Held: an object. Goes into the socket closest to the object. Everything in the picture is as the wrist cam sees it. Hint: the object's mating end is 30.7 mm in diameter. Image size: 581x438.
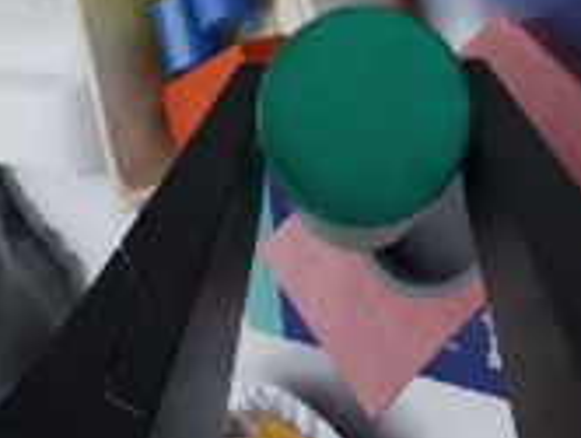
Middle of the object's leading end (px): [358, 170]
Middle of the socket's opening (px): [423, 214]
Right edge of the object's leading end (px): [431, 172]
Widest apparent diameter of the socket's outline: 141 px
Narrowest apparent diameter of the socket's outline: 125 px
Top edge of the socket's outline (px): [421, 146]
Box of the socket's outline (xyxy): [361, 147, 487, 287]
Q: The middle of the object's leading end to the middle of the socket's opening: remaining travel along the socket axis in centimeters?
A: Hard to tell when looking along the axis: about 2.50 to 4.60 cm. A look from the side would help.
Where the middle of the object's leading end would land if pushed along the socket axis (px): [388, 175]
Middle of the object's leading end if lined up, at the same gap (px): [401, 218]
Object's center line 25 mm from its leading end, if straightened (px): [330, 166]
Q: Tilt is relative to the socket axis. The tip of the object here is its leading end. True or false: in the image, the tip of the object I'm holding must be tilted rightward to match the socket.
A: True
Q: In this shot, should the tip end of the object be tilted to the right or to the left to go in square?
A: It should be tilted to the right.
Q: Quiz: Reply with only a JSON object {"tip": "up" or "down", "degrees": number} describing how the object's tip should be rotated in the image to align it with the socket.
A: {"tip": "up", "degrees": 7.5}
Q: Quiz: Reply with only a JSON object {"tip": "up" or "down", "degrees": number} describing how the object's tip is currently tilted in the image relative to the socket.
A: {"tip": "down", "degrees": 7.5}
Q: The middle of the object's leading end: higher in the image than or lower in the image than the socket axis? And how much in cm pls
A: 0.91 cm higher
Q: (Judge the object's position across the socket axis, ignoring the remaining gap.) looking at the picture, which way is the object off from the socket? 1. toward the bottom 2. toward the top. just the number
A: 2
